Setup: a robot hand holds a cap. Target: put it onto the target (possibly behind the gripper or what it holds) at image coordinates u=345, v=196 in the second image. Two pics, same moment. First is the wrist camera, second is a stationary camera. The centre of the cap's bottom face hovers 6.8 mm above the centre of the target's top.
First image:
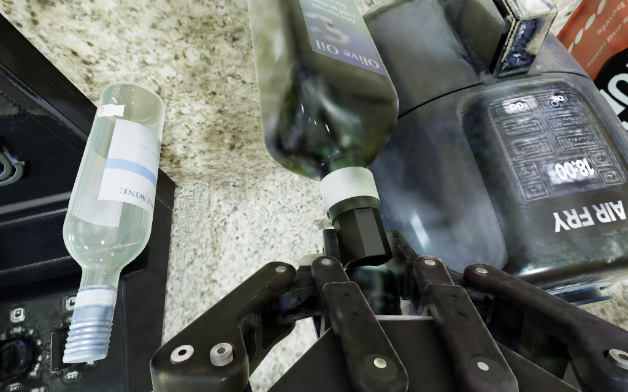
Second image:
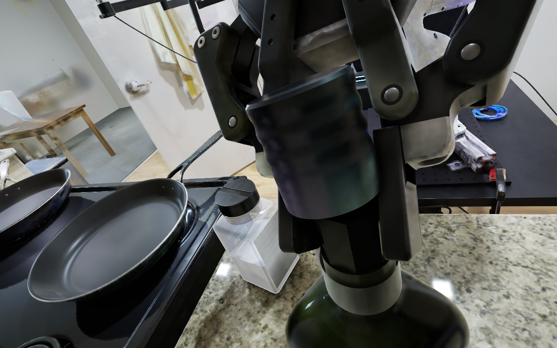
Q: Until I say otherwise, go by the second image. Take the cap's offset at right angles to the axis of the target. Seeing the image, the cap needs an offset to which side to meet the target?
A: The right
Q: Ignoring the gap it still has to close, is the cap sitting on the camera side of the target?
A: Yes
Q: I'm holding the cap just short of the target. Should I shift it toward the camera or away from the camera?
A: I should shift it away from the camera.
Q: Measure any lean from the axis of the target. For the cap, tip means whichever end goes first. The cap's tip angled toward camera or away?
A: toward
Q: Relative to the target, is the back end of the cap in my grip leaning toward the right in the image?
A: No
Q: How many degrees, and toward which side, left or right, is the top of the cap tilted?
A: 6 degrees, left
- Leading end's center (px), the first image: x=365, y=279
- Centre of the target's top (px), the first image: x=367, y=263
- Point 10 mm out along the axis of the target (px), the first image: x=372, y=282
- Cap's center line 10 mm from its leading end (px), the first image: x=367, y=298
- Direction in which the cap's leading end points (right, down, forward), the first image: [0.01, -0.76, 0.65]
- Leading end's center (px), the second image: x=331, y=190
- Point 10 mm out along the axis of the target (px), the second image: x=341, y=172
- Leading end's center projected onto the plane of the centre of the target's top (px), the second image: x=335, y=205
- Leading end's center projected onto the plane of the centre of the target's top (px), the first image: x=361, y=266
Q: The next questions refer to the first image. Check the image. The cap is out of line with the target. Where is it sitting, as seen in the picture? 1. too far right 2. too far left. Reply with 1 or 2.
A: 2
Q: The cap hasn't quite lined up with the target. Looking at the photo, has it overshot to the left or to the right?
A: It has overshot to the left.
